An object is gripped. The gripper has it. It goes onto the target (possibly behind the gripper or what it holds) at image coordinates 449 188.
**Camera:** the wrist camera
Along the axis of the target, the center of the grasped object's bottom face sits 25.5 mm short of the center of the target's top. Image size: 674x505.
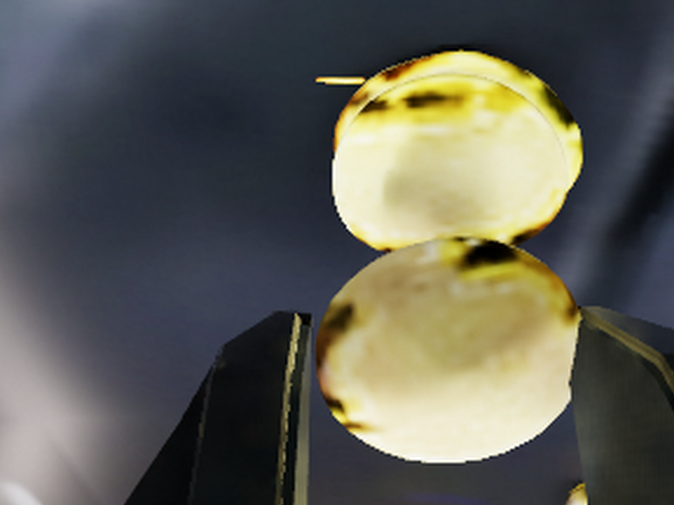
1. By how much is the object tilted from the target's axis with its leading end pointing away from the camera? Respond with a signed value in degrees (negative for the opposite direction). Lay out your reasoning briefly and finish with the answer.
If it were straight, the object would be seen about 49° from end-on
It's seen about 32° from end-on
Its rear end leans 49 - 32 = 17° closer to the camera, so its leading end points farther from the camera
Answer: 17
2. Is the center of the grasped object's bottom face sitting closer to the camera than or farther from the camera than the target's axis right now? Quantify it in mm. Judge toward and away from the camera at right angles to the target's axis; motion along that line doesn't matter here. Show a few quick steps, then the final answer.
Leading end at (452,351), target at (449,188)
Gap along the axis ≈ 25.5 mm
Pushed straight on, it lands at (448,221)
Its miss has a component of 32.4 px farther from the camera
Scale that way ≈ 5.32 px/mm
Offset = 32.4 / 5.32 = 6.1 mm
Answer: 6.1 mm farther
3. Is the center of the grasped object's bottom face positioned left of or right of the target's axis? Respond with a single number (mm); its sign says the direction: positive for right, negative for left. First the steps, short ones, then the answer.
Leading end at (452,351), target at (449,188)
Gap along the axis ≈ 25.5 mm
Pushed straight on, it lands at (448,221)
Its miss has a component of 2.2 px left
Scale that way ≈ 6.86 px/mm
Offset = 2.2 / 6.86 = 0.3 mm
Answer: -0.3
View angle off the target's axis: 38 degrees
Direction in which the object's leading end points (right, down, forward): [0.06, -0.44, 0.90]
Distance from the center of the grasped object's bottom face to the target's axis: 6.1 mm
